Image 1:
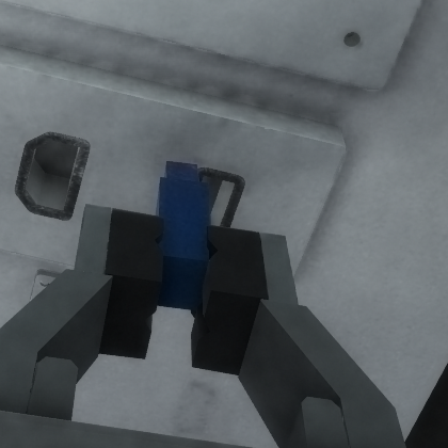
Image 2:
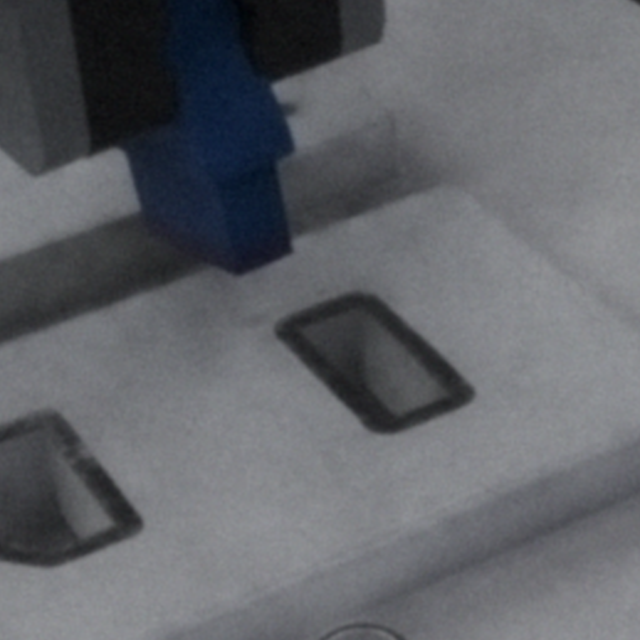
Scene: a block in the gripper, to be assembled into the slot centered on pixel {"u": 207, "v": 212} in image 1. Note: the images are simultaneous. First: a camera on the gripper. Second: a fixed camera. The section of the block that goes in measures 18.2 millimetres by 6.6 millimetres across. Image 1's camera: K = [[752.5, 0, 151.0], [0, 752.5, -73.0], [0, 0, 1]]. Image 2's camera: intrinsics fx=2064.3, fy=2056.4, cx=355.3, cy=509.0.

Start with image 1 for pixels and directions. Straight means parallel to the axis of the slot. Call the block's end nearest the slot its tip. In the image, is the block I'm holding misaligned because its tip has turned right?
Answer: No
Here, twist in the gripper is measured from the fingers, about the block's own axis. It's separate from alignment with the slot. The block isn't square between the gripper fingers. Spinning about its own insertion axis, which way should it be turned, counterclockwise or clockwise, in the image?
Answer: clockwise
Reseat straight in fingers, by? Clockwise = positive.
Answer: +2°
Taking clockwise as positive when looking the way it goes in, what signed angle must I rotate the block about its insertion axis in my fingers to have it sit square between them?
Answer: 2°
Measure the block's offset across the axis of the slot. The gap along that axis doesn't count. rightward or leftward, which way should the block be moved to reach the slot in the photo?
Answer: rightward
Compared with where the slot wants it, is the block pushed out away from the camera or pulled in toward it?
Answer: Pulled in
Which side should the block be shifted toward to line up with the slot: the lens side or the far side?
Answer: the far side
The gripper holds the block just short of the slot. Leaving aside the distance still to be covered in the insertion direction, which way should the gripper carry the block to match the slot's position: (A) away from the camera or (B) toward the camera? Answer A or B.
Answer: A
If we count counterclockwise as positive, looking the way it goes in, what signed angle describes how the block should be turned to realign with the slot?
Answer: -7°
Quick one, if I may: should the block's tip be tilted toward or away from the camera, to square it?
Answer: Toward
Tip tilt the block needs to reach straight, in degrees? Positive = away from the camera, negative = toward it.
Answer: -11°
